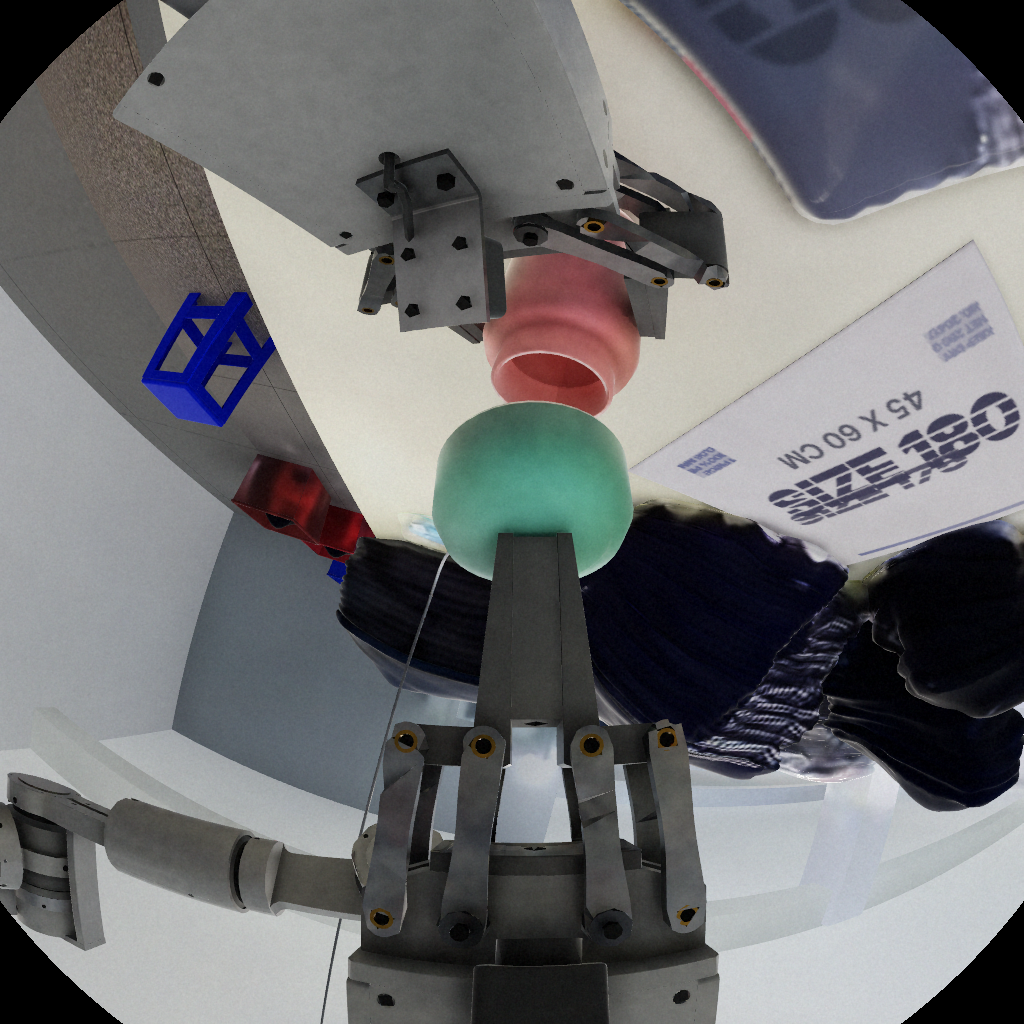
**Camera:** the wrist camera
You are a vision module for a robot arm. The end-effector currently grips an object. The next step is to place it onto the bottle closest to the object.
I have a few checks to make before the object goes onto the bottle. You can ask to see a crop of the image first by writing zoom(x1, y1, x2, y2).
zoom(360, 220, 770, 630)
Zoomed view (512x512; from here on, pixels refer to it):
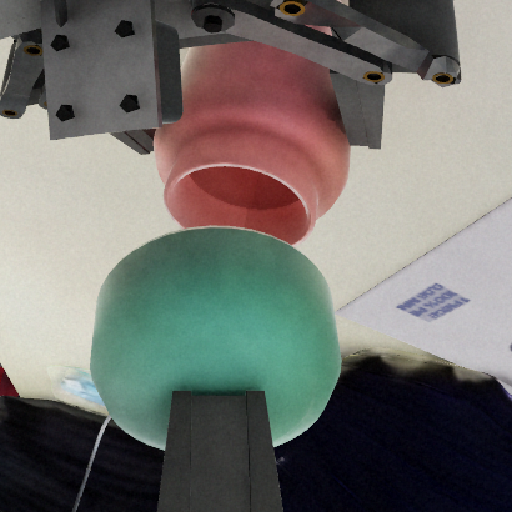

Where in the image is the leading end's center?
[214, 313]

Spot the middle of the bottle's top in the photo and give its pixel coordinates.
[238, 212]

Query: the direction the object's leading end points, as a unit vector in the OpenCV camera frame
[0.02, -0.78, 0.63]

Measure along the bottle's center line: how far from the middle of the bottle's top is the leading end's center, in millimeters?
47 mm

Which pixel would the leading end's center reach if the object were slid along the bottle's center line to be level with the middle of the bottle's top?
[241, 198]

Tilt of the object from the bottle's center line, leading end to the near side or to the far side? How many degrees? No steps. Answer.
Far side, 19.0°

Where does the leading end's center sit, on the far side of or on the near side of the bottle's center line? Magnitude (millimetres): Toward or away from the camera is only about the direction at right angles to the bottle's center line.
Near side, 9 mm

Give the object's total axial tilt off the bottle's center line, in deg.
21.4°
